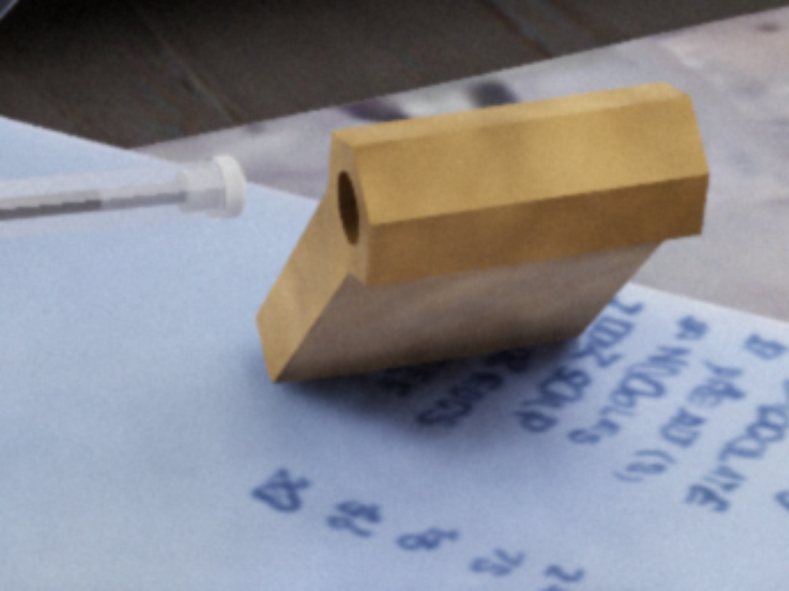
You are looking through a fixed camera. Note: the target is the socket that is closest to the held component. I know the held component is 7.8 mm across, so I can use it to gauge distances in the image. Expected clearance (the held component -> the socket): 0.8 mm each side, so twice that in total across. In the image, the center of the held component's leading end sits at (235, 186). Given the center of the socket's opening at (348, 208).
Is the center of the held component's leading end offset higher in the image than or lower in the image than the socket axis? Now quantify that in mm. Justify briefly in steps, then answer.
Leading end at (235, 186), socket at (348, 208)
Gap along the axis ≈ 14.7 mm
Pushed straight in, it lands at (353, 169)
Its miss has a component of 37.5 px toward the top of the picture
Scale that way ≈ 8.21 px/mm
Offset = 37.5 / 8.21 = 4.6 mm
=> 4.6 mm higher
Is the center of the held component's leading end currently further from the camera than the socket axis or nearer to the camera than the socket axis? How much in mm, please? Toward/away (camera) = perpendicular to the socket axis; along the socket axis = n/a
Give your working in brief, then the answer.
Leading end at (235, 186), socket at (348, 208)
Gap along the axis ≈ 14.7 mm
Pushed straight in, it lands at (353, 169)
Its miss has a component of 10.5 px nearer to the camera
Scale that way ≈ 1.97 px/mm
Offset = 10.5 / 1.97 = 5.3 mm
=> 5.3 mm nearer
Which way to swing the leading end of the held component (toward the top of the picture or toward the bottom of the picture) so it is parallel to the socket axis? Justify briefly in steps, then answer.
Leading end at (235, 186)
20 mm back along its center line: (81, 202)
If it were straight, that would be at (74, 210)
The difference has a component of 7.7 px toward the top of the picture
At about 8.37 px/mm, that's 7.7 / 8.37 = 0.9 mm
Its back end leans asin(0.9 / 20) = 3° that way, so its leading end points toward the bottom of the picture
=> Up
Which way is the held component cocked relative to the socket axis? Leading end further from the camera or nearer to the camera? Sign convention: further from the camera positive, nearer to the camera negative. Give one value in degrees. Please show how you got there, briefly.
If it were straight, the held component would be seen about 77° from end-on
It's seen about 68° from end-on
Its back end leans 77 - 68 = 9° nearer to the camera, so its leading end points further from the camera
=> 9
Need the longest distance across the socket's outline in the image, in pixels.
77
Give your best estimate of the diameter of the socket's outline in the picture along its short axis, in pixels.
19
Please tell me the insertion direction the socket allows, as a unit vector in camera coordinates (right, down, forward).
[0.97, -0.14, 0.22]
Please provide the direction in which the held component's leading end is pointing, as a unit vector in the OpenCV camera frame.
[0.92, -0.08, 0.38]
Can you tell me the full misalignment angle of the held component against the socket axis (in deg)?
10
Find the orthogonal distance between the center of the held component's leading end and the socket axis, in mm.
7.0
